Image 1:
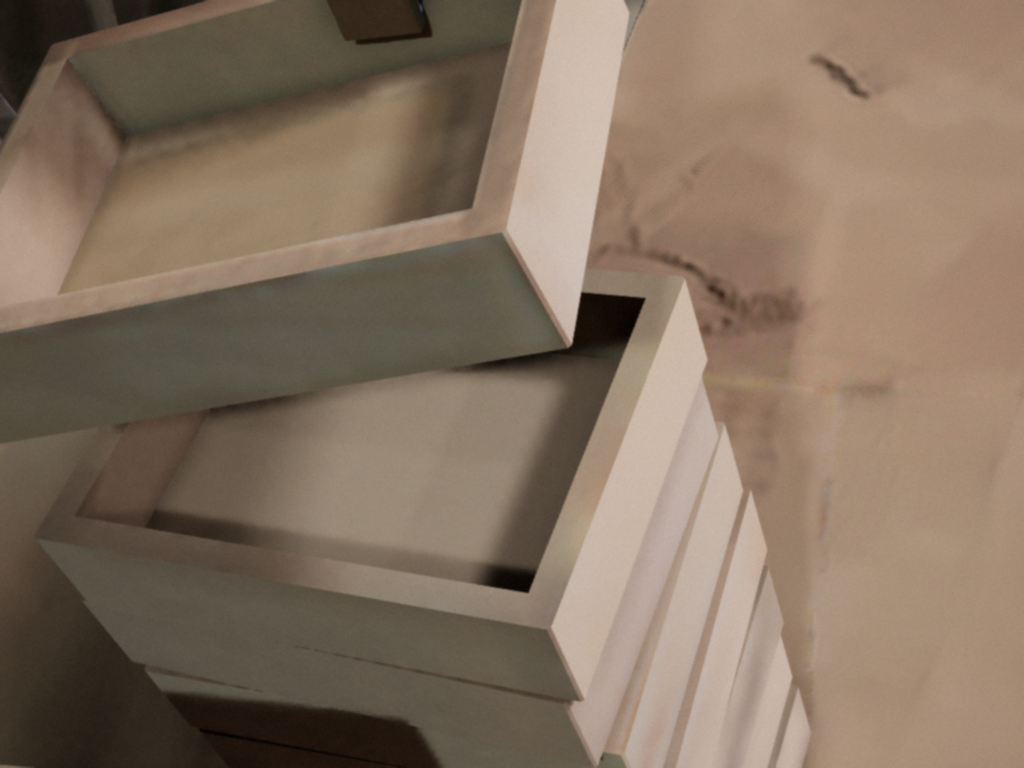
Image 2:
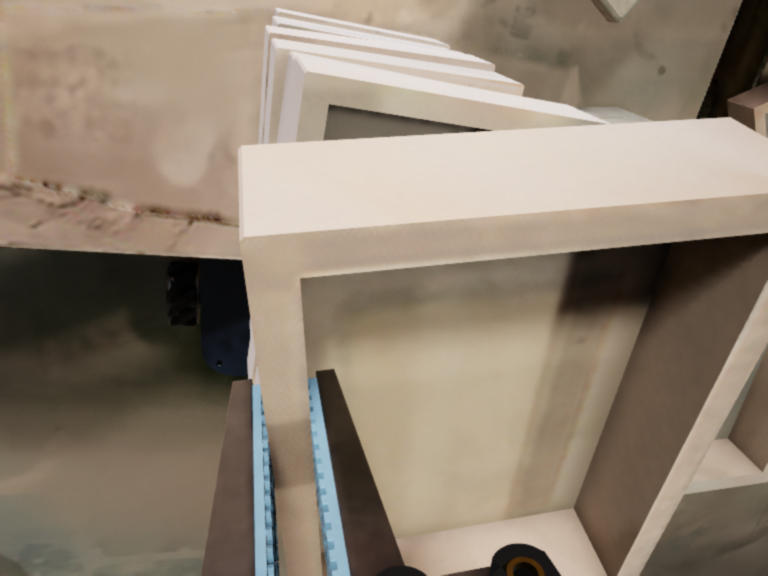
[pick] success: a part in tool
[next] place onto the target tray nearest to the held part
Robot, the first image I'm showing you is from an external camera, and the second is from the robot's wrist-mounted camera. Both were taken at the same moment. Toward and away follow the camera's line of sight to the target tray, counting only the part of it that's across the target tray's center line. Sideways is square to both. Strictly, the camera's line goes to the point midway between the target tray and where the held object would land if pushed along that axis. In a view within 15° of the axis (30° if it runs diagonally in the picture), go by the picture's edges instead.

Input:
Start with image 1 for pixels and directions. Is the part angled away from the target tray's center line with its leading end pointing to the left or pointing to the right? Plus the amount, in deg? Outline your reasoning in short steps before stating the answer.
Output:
Leading end at [312, 227]
30 mm back along its center line: [259, 150]
If it were straight, that would be at [273, 149]
The difference has a component of 12.3 px to the left
At about 3.72 px/mm, that's 12.3 / 3.72 = 3.3 mm
Its back end leans asin(3.3 / 30) = 6° that way, so its leading end points to the right
Answer: right, 6°
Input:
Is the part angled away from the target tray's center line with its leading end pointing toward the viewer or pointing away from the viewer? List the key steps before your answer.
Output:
Leading end at [312, 227]
30 mm back along its center line: [259, 150]
If it were straight, that would be at [273, 149]
The difference has a component of 6.2 px away from the viewer
At about 2.24 px/mm, that's 6.2 / 2.24 = 2.8 mm
Its back end leans asin(2.8 / 30) = 5° that way, so its leading end points toward the viewer
Answer: toward
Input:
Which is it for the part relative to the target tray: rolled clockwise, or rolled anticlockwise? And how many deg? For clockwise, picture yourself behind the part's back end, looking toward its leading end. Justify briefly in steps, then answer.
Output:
Across its leading end, its midline runs from [59, 281] to [604, 165]
Matched to the target tray, that would run from [83, 237] to [589, 215]
So it's rolled about 12° anticlockwise
Answer: anticlockwise, 12°
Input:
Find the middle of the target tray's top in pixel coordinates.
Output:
[358, 407]
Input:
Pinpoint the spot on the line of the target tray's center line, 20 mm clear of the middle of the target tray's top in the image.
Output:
[337, 366]
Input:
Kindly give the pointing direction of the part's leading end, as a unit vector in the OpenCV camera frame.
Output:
[0.39, 0.63, 0.67]
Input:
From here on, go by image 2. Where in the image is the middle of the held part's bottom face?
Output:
[465, 381]
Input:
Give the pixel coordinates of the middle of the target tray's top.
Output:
[421, 299]
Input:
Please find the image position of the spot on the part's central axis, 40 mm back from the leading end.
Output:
[507, 482]
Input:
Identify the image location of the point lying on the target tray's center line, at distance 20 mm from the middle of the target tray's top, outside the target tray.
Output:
[434, 322]
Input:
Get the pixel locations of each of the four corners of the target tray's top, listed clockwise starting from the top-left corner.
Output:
[304, 69], [616, 124], [497, 448], [254, 450]
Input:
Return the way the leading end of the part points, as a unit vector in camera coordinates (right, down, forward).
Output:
[-0.20, -0.59, 0.78]
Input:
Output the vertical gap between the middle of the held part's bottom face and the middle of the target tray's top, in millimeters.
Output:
73.1 mm
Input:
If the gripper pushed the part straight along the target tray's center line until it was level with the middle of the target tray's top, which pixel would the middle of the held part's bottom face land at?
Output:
[409, 280]
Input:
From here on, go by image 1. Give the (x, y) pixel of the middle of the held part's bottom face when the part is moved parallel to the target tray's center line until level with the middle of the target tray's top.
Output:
[393, 391]
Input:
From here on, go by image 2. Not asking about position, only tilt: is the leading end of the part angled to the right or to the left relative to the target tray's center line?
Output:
right
